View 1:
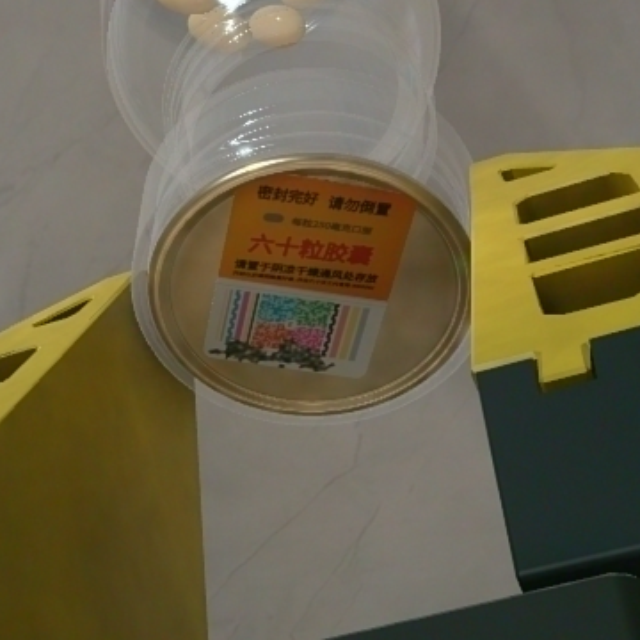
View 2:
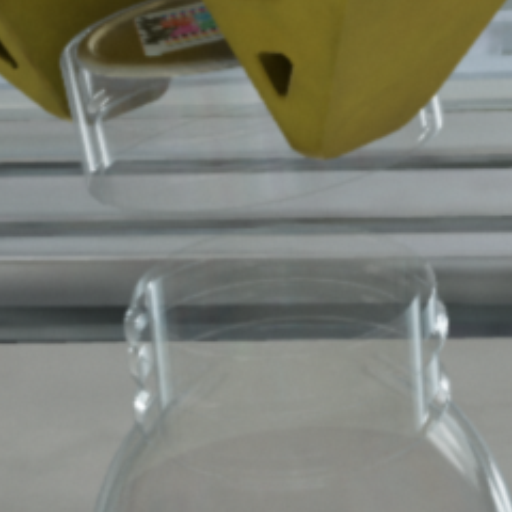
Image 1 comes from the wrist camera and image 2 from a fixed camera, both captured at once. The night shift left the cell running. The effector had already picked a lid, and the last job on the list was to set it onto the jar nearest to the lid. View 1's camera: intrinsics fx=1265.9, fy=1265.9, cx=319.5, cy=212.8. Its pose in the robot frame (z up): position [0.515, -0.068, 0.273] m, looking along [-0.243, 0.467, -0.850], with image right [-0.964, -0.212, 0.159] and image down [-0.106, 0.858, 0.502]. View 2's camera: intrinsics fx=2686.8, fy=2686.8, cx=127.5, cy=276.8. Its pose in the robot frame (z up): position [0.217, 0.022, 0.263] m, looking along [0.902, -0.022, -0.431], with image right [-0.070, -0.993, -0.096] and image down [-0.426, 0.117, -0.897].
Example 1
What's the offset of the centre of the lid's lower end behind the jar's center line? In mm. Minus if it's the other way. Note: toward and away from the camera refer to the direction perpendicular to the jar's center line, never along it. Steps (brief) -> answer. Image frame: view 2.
View 2: leading end at (264, 150), jar at (282, 287)
View 1: leading end at (312, 215), jar at (309, 150)
Let g be the gap along the axis, d the offset away from view 2's camera, and s the offset to the right in view 2
s ≈ -0.7 mm
In view 2 it looks 14.8 mm out along the axis: 0.9 g + 0.44 d = 14.8
In view 1 it looks -2.0 mm across the axis (right is positive): -0.84 d + 0.55 s = -2.0
Solving: g = 15.5 mm, d = 1.9 mm
So: 1.9

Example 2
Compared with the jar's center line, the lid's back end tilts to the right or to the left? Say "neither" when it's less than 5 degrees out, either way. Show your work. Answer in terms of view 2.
Leading end at (264, 150)
10 mm back along its center line: (246, 61)
If it were straight, that would be at (257, 62)
The difference has a component of 11.0 px to the left
At about 9.48 px/mm, that's 11.0 / 9.48 = 1.2 mm
Its back end leans asin(1.2 / 10) = 7° that way, so its leading end points to the right
So: left

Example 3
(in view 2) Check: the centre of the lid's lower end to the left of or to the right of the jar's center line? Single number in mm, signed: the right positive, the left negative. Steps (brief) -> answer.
Leading end at (264, 150), jar at (282, 287)
Gap along the axis ≈ 15.5 mm
Pushed straight on, it lands at (275, 280)
Its miss has a component of 6.6 px to the left
Scale that way ≈ 9.17 px/mm
Offset = 6.6 / 9.17 = 0.7 mm
So: -0.7

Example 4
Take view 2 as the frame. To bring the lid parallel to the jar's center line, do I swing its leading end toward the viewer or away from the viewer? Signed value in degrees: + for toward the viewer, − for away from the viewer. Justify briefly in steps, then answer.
If it were straight, the lid would be seen about 67° from end-on
It's seen about 74° from end-on
Its back end leans 74 - 67 = 7° away from the viewer, so its leading end points toward the viewer
So: -7

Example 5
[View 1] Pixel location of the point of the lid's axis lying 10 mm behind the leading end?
(313, 268)

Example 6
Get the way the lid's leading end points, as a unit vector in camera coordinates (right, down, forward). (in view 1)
[-0.02, -0.57, 0.82]

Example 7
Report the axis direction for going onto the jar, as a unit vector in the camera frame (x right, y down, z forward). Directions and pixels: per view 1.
[-0.16, -0.50, 0.85]

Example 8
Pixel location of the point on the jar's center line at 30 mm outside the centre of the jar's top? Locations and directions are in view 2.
(261, 29)

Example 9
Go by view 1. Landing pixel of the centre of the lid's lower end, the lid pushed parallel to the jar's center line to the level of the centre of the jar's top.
(293, 153)

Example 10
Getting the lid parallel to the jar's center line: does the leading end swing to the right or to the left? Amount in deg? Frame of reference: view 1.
9 degrees left

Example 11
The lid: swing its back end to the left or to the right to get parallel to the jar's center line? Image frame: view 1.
right

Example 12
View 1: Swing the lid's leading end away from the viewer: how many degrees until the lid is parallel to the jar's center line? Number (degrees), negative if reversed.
2

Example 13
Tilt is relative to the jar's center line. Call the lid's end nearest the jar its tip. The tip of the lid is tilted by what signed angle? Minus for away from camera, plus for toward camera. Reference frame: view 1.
+2°
